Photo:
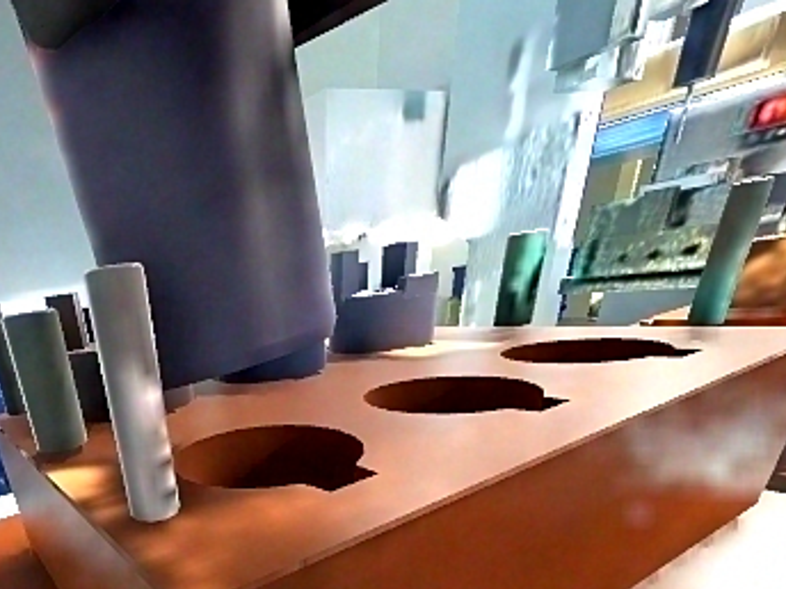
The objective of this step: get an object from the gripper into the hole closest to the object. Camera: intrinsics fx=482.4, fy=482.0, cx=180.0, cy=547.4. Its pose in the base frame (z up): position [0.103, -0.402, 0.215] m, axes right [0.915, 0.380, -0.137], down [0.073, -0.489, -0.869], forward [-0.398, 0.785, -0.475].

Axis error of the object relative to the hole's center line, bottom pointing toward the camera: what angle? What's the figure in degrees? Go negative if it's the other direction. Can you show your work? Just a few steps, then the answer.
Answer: If it were straight, the object would be seen about 82° from end-on
It's seen about 86° from end-on
Its tail end leans 86 - 82 = 4° away from the camera, so its bottom points toward the camera
=> 4

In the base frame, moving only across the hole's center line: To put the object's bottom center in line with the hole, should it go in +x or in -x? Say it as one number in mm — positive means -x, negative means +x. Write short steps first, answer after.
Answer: Move right ≈ 4.8 mm, along [0.96, 0.27, 0.00]
Move away from the camera ≈ -3.0 mm, along [-0.27, 0.96, 0.00]
x: 4.8 × 0.96 + -3.0 × -0.27 = 5.4 mm
=> -5.4

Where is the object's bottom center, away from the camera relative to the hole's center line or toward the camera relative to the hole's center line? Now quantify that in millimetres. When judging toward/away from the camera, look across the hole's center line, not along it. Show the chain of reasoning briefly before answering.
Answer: Bottom at (234, 363), hole at (272, 454)
Gap along the axis ≈ 13.2 mm
Pushed straight in, it lands at (241, 451)
Its miss has a component of 6.3 px away from the camera
Scale that way ≈ 2.07 px/mm
Offset = 6.3 / 2.07 = 3.0 mm
=> Away, 3.0 mm

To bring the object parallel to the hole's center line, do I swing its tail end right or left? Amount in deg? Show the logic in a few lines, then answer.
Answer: Bottom at (234, 363)
30 mm back along its center line: (173, 111)
If it were straight, that would be at (212, 91)
The difference has a component of 42.1 px left
At about 8.53 px/mm, that's 42.1 / 8.53 = 4.9 mm
Its tail end leans asin(4.9 / 30) = 9° that way, so its bottom points right
=> Right, 9°

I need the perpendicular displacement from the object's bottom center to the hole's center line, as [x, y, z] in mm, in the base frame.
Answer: [5.4, -1.6, 0.0]

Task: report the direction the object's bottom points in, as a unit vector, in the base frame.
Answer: [0.18, -0.02, -0.98]
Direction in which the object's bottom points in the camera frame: [0.29, 0.88, 0.38]
